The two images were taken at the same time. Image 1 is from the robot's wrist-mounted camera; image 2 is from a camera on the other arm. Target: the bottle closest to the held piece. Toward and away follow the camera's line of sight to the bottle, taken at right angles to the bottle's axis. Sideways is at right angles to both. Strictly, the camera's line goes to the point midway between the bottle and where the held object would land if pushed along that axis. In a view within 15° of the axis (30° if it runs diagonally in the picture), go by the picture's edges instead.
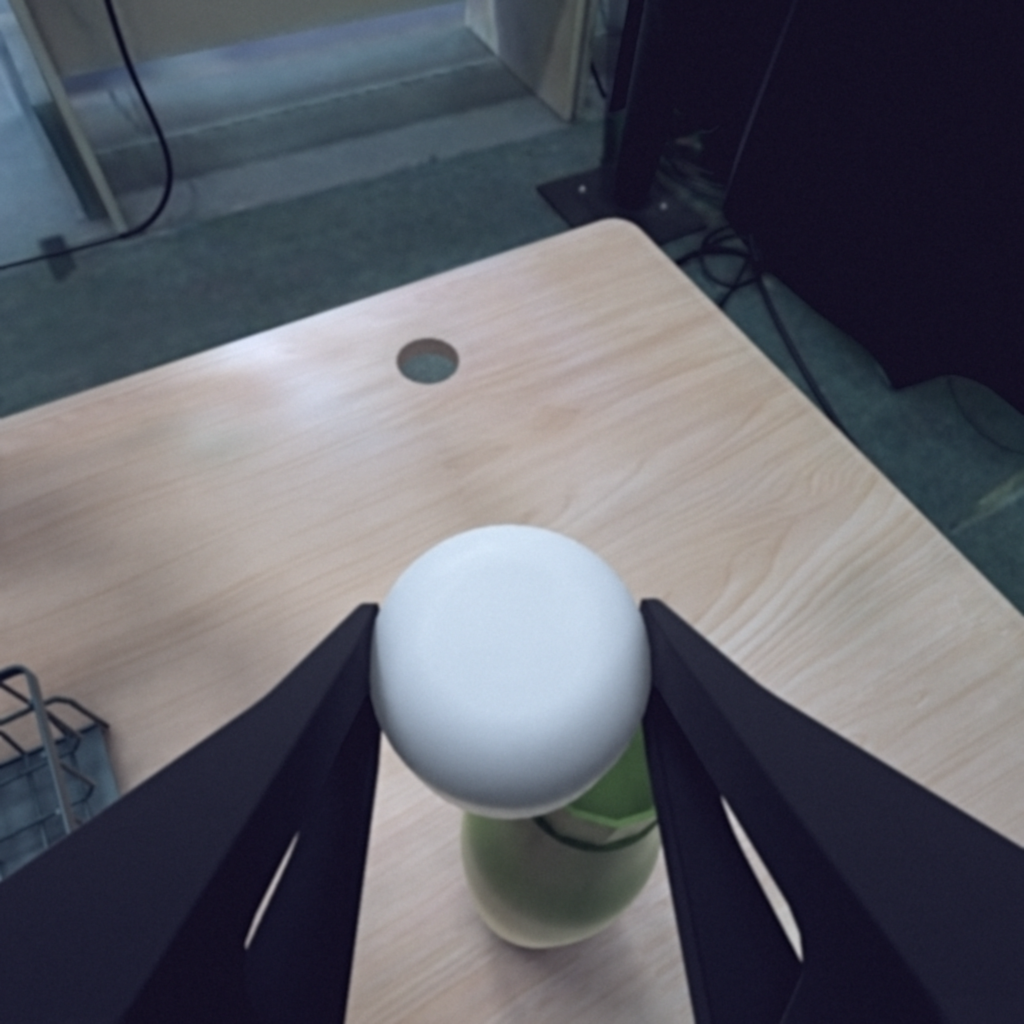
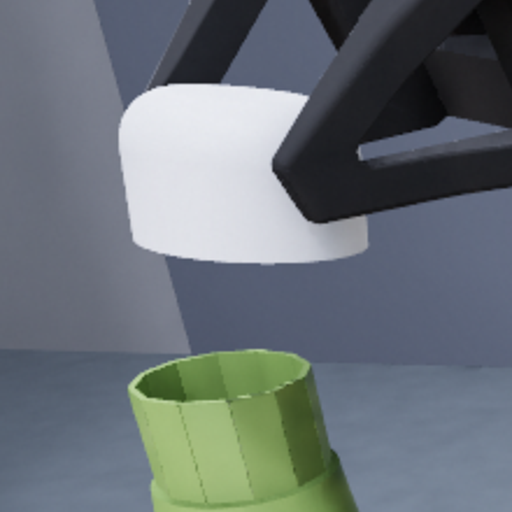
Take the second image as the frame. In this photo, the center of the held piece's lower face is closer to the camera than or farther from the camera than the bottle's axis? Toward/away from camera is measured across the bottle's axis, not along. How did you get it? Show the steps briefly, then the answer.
The second image: leading end at (255, 242), bottle at (221, 375)
The first image: leading end at (509, 686), bottle at (609, 735)
Let g be the gap along the axis, d the offset away from the second image's camera, and s the offset to the right in the second image
s ≈ 12.9 mm
In the second image it looks 26.9 mm out along the axis: 0.95 g + 0.31 d - 0.01 s = 26.9
In the first image it looks -19.0 mm across the axis (right is positive): 1.0 d + 0.08 s = -19.0
Solving: g = 35.0 mm, d = -20.0 mm
So: closer

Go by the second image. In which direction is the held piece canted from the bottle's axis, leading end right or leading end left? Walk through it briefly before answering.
Leading end at (255, 242)
30 mm back along its center line: (238, 94)
If it were straight, that would be at (220, 94)
The difference has a component of 18.4 px right
At about 5.64 px/mm, that's 18.4 / 5.64 = 3.3 mm
Its upper end leans asin(3.3 / 30) = 6° that way, so its leading end points left
So: left

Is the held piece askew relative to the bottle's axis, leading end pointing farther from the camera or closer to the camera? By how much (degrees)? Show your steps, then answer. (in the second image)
If it were straight, the held piece would be seen about 77° from end-on
It's seen about 79° from end-on
Its upper end leans 79 - 77 = 2° farther from the camera, so its leading end points closer to the camera
So: closer, 2 degrees

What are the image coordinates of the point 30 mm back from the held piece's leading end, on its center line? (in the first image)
(512, 638)

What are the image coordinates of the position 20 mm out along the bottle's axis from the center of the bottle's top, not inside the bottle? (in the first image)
(626, 707)

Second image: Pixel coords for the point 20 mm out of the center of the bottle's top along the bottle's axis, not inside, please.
(199, 292)

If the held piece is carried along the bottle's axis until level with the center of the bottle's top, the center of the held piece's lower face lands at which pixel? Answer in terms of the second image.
(292, 394)

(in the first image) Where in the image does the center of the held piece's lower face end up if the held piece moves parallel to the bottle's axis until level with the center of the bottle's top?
(501, 739)

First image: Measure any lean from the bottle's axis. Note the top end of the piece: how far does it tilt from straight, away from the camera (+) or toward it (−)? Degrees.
-6°
